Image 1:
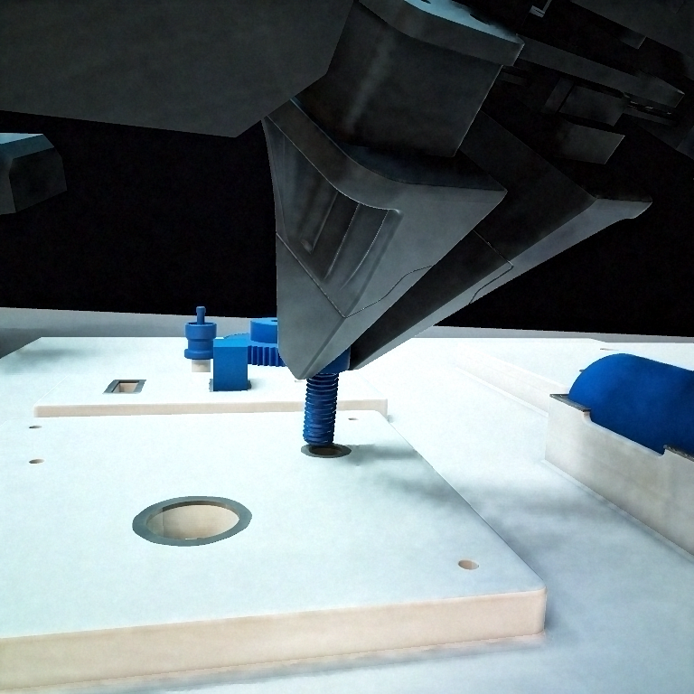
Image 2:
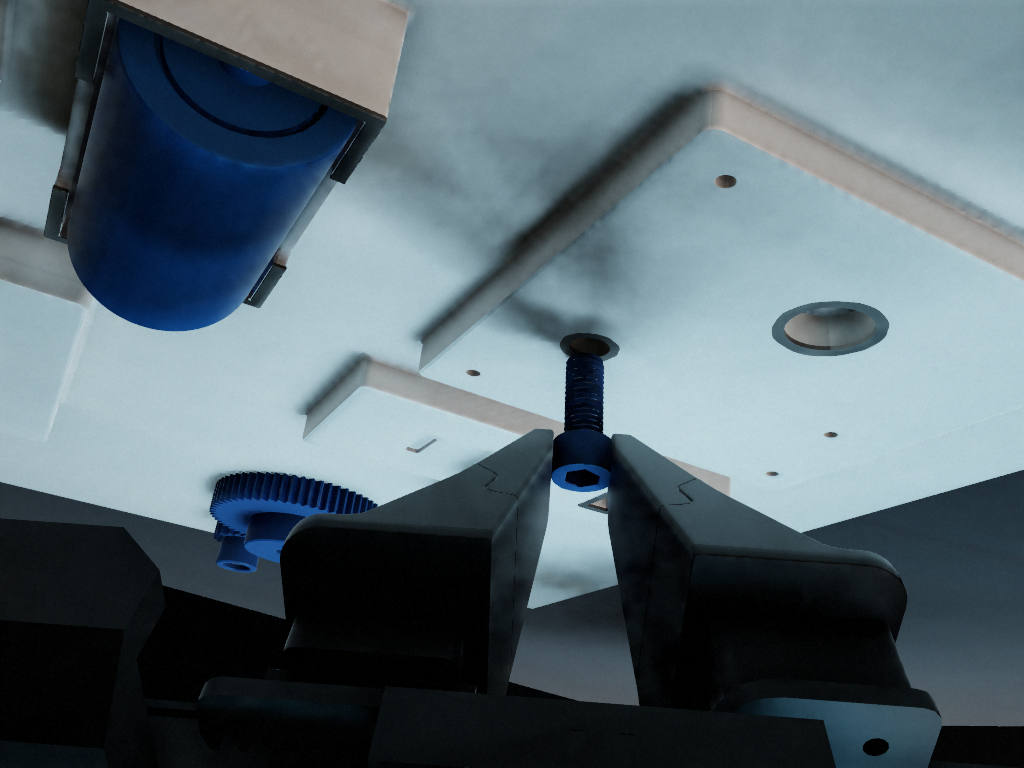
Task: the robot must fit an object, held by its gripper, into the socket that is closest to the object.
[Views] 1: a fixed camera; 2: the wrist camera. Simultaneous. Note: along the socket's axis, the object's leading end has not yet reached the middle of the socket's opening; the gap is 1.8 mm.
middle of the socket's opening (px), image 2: (589, 347)

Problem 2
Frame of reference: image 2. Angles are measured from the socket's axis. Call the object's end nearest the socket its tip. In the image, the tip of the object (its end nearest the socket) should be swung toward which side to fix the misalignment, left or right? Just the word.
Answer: right

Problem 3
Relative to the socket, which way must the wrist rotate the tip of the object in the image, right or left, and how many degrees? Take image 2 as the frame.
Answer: Right, 3.0 degrees
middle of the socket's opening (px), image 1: (325, 450)

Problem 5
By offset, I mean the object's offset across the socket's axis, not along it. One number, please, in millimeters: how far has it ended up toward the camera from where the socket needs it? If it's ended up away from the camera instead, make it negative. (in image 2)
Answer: -3.9 mm
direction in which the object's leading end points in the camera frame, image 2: [0.06, -0.84, 0.53]
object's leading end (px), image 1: (318, 439)
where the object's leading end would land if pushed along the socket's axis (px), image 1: (317, 445)
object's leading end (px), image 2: (585, 363)
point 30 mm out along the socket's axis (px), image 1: (328, 334)
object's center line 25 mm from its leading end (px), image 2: (582, 465)
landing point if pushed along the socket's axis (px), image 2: (585, 355)
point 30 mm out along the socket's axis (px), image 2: (577, 479)
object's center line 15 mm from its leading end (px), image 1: (321, 385)

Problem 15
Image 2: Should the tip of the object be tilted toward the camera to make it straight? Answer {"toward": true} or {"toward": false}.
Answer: {"toward": true}

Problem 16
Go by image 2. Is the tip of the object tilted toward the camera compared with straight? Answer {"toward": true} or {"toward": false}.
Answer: {"toward": false}

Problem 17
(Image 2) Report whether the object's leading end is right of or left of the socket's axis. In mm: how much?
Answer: left, 0.6 mm
